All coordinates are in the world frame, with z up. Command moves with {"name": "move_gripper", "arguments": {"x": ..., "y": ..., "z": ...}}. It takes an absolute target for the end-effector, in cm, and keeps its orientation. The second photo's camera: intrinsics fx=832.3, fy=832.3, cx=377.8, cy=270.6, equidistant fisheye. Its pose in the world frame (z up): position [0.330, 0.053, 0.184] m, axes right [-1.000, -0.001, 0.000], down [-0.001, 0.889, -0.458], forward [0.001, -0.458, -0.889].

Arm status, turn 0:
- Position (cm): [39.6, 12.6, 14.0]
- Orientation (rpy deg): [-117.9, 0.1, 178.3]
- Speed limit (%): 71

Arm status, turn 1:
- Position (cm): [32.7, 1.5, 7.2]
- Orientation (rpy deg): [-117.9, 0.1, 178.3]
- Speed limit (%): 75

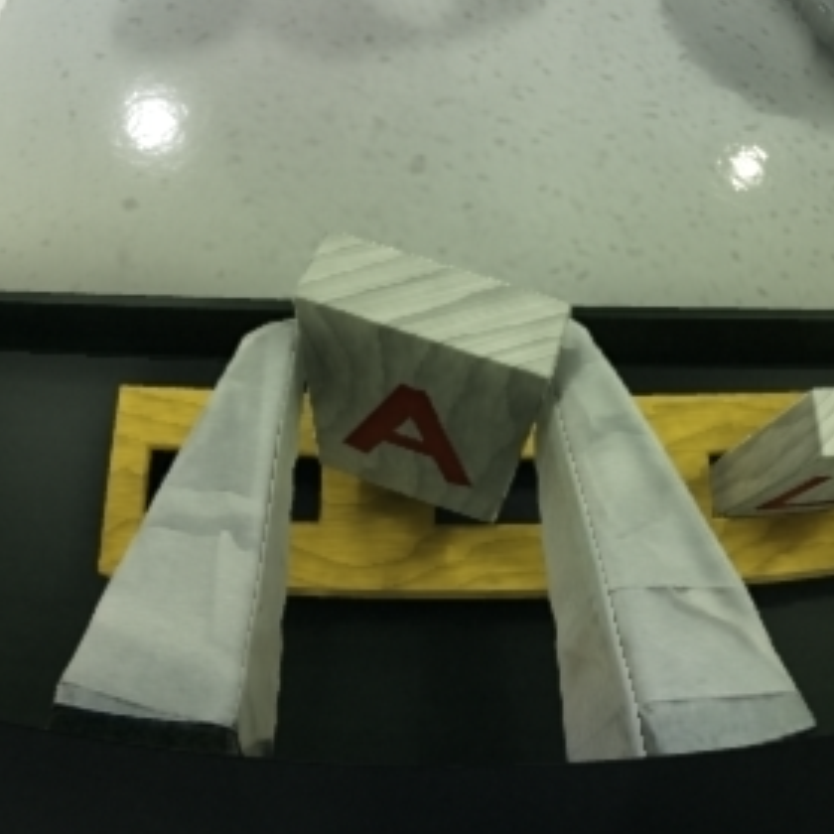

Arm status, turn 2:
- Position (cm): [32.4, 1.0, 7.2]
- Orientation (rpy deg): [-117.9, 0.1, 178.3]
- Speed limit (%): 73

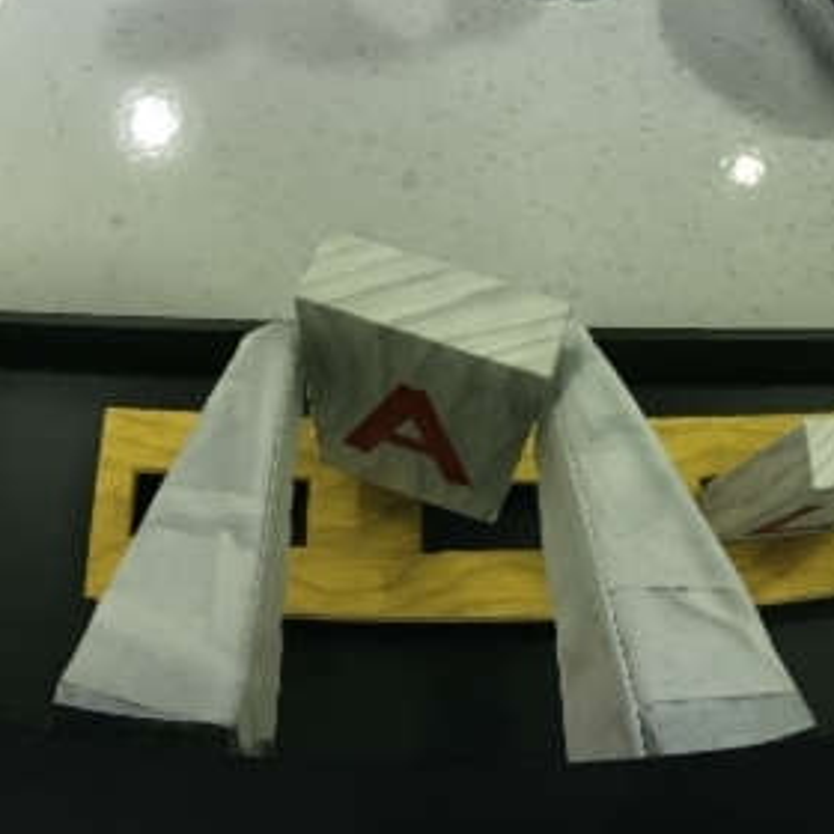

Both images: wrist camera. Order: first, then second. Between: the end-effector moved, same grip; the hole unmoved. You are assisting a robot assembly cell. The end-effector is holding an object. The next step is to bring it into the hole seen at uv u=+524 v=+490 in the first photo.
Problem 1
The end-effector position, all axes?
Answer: [32.4, 1.0, 7.2]
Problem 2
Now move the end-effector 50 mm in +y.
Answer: {"name": "move_gripper", "arguments": {"x": 32.4, "y": 6.0, "z": 7.2}}
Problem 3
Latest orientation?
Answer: [-117.9, 0.1, 178.3]
